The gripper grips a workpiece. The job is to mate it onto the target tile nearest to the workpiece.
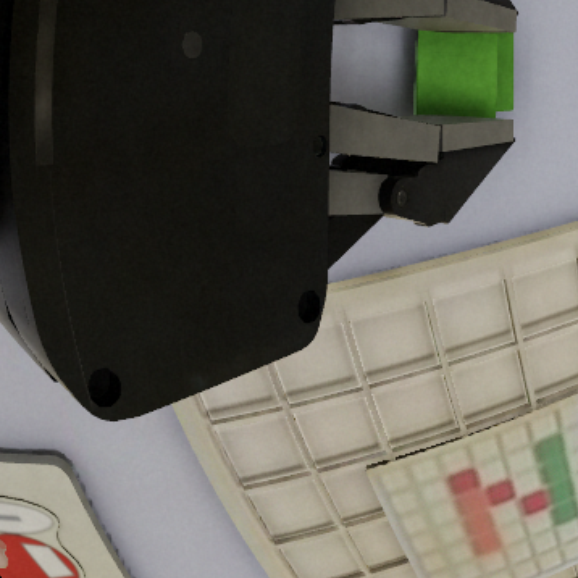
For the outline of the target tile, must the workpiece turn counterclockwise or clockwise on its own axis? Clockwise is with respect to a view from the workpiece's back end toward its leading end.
counterclockwise

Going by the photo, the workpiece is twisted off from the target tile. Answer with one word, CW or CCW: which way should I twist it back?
CCW

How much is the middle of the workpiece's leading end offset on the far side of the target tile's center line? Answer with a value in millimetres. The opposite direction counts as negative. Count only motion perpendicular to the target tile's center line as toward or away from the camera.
-8.2

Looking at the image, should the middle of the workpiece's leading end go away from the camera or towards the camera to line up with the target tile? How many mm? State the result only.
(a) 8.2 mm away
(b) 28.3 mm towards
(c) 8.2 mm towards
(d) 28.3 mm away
a

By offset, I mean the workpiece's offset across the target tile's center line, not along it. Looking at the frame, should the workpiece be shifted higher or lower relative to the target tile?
Higher

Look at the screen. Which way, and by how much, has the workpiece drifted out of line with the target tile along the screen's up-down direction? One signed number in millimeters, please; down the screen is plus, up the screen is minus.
+2.4 mm

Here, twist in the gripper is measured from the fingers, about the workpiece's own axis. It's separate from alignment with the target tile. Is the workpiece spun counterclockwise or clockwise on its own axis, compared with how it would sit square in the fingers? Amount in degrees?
0.0°
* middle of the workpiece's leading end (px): [454, 74]
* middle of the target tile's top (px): [476, 71]
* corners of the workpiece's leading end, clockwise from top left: [416, 27], [494, 34], [492, 118], [413, 117]
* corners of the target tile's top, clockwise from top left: [436, 28], [514, 29], [514, 111], [436, 115]
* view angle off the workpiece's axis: 21.1°
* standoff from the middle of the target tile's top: 5.5 mm
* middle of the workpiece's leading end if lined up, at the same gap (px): [481, 72]
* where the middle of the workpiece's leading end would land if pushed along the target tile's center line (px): [449, 73]
